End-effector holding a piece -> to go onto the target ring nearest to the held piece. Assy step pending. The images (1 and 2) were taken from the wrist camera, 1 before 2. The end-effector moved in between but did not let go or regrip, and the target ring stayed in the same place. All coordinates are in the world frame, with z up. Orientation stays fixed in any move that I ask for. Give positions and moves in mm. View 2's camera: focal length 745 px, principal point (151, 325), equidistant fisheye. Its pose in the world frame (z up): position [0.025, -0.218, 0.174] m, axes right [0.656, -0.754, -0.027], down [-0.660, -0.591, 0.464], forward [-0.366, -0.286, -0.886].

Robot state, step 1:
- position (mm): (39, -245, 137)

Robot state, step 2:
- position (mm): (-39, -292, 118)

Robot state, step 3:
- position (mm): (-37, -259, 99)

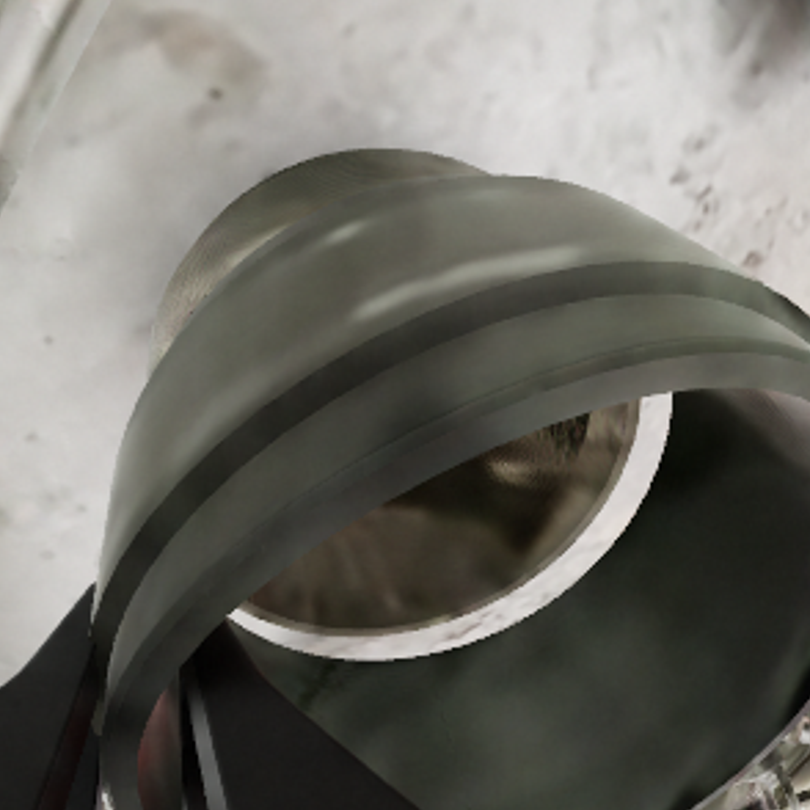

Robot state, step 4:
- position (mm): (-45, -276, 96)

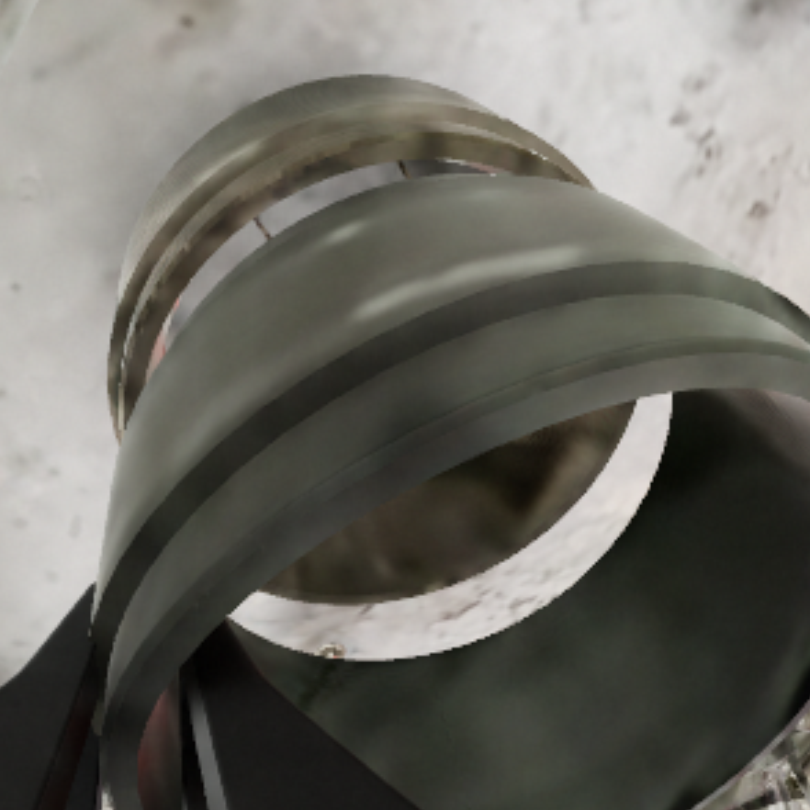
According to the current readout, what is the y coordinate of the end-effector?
-276 mm
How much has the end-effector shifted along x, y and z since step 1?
(-84, -31, -41)
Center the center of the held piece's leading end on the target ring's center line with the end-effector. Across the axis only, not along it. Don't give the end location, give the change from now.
(2, 8, 0)
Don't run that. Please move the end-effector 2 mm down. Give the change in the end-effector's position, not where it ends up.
(0, 0, -2)
